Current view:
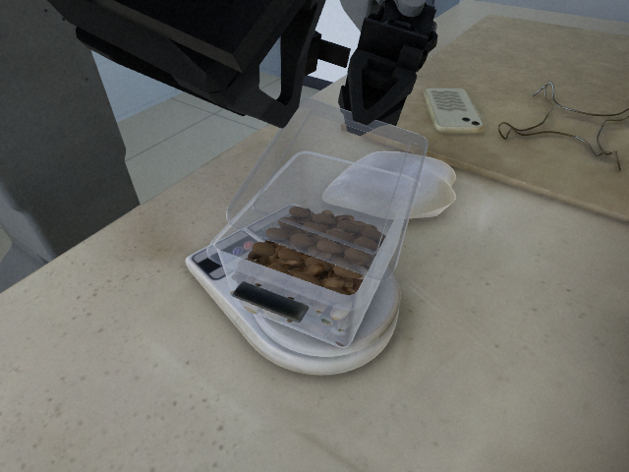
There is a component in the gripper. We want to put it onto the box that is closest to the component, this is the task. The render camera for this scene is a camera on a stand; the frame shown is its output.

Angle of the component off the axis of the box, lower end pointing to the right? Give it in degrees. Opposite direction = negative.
-9
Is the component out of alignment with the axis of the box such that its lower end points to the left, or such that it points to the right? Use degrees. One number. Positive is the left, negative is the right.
9
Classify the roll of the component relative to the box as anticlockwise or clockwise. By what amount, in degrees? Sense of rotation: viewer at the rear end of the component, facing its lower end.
anticlockwise, 7°
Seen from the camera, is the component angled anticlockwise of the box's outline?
Yes
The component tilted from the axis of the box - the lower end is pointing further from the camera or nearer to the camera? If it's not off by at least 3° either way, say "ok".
further
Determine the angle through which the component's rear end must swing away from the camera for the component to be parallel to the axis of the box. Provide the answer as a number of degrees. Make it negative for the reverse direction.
9
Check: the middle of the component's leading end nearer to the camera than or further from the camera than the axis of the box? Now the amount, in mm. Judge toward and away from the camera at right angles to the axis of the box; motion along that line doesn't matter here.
further, 10.2 mm
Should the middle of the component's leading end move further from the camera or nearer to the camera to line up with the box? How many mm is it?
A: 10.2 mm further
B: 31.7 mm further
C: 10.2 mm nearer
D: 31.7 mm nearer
C
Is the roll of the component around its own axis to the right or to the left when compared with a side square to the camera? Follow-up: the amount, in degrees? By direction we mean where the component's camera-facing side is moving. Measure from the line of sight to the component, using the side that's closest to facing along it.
left, 7°
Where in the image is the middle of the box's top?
(322, 209)
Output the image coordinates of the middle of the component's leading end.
(337, 179)
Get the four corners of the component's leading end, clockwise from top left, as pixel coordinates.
(300, 103), (426, 145), (389, 285), (221, 223)
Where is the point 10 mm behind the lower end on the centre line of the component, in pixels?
(339, 170)
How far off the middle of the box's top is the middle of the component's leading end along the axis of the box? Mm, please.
23.9 mm
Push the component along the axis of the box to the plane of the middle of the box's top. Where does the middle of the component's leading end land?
(336, 202)
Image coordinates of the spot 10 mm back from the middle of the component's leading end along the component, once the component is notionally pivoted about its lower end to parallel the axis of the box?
(337, 169)
